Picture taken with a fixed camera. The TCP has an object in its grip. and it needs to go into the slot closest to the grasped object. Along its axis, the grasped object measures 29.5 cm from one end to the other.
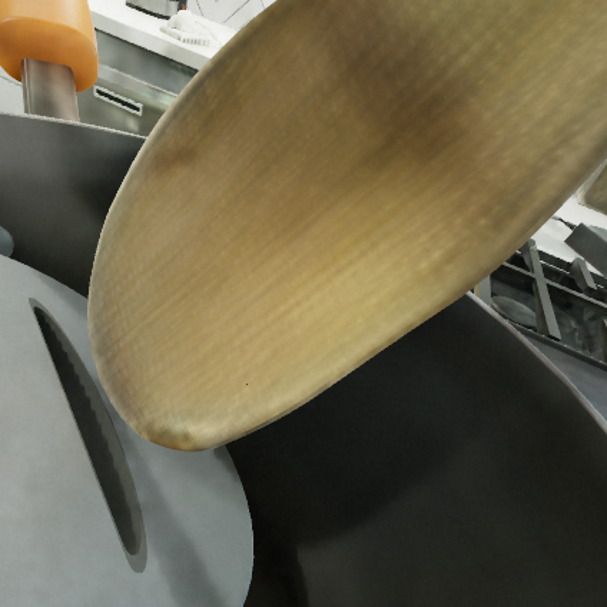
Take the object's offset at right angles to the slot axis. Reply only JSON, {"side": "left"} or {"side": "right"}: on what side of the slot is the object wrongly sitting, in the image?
{"side": "left"}
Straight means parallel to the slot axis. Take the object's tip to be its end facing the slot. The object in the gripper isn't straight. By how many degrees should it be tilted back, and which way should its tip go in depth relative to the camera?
6.8°, tip toward the camera
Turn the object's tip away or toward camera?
toward
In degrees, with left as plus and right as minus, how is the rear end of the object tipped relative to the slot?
-4.5°
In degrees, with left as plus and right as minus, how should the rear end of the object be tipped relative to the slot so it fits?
+4.5°
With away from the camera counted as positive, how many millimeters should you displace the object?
-7.1 mm
